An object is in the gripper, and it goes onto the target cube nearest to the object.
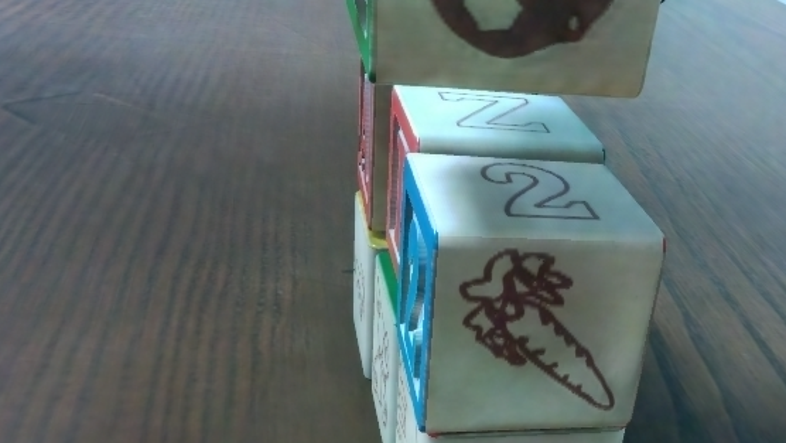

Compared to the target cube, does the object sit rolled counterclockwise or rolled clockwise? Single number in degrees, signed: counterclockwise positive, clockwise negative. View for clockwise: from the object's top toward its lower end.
1
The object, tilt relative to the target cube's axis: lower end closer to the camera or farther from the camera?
farther
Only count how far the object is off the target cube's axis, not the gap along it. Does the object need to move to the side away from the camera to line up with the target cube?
Yes
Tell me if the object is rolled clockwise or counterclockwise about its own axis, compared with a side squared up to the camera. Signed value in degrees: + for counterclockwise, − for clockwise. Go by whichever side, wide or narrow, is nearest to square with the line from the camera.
13
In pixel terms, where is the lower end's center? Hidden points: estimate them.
[484, 51]
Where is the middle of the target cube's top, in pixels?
[529, 190]
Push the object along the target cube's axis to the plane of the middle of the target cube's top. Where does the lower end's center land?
[472, 187]
